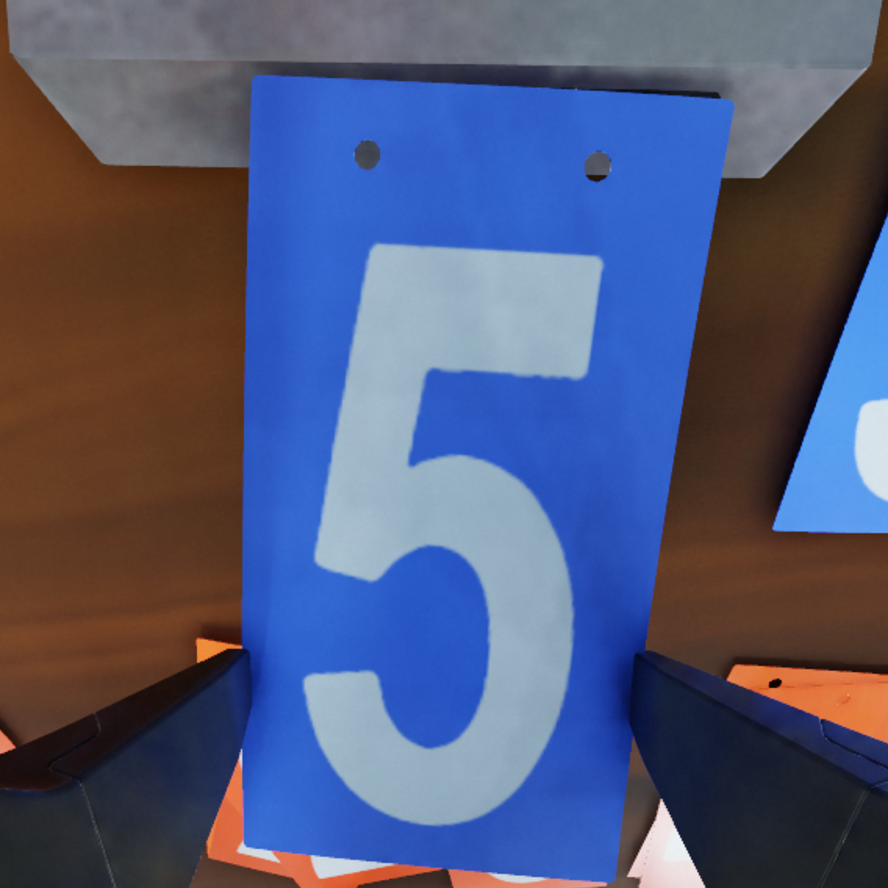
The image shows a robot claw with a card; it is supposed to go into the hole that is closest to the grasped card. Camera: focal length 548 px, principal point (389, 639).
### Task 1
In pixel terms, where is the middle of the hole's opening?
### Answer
(485, 92)
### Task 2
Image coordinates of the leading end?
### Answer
(489, 80)
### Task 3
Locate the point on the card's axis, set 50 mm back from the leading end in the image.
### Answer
(463, 407)
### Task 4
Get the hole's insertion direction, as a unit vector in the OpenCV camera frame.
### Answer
[0.04, -0.98, -0.18]
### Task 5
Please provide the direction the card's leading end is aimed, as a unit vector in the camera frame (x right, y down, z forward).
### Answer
[0.06, -0.98, -0.18]
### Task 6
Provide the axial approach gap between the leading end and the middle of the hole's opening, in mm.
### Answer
2 mm
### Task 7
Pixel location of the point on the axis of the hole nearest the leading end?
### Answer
(484, 107)
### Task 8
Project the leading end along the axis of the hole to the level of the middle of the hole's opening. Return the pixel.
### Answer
(490, 63)
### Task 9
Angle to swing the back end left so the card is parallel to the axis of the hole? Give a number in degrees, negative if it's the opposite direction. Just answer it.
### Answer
-1
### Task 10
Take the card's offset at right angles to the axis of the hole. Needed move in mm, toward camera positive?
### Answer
-6 mm
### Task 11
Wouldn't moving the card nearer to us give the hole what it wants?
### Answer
No
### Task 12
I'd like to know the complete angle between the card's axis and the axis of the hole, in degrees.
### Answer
1°
